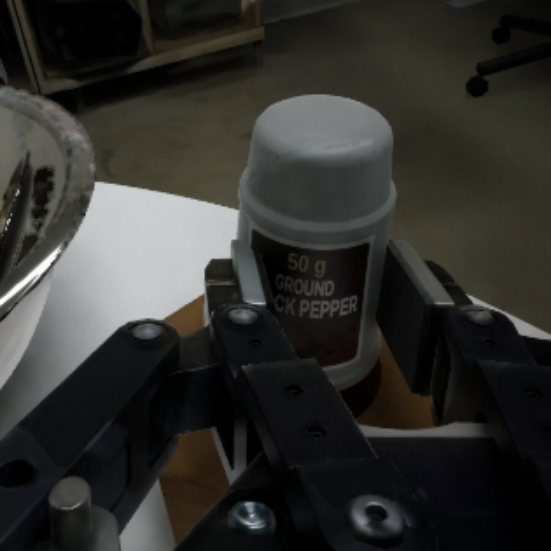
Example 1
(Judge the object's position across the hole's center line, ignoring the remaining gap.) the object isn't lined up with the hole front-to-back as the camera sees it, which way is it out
back, away from the camera
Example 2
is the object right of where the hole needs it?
yes
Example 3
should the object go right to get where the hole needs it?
no
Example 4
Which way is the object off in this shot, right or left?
It's off to the right.
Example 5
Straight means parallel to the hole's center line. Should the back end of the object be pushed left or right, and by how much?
Left, 6°
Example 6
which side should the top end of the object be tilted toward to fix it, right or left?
left
